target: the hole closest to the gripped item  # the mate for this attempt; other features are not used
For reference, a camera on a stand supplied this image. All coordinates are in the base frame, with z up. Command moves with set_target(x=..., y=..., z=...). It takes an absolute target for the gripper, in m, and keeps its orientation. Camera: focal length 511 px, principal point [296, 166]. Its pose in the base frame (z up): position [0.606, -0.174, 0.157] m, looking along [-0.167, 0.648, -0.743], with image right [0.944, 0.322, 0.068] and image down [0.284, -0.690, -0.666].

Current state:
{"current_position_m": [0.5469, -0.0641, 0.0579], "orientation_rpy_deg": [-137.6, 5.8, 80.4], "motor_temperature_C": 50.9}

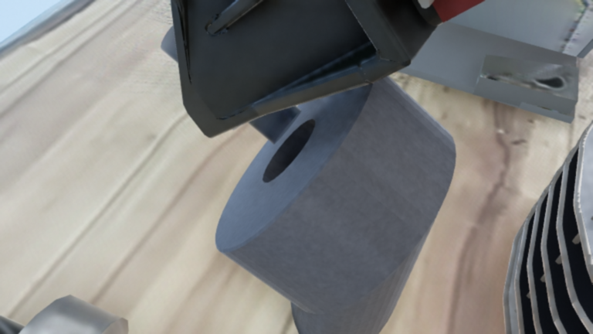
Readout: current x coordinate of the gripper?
0.5469 m

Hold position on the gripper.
set_target(x=0.5469, y=-0.0641, z=0.0579)
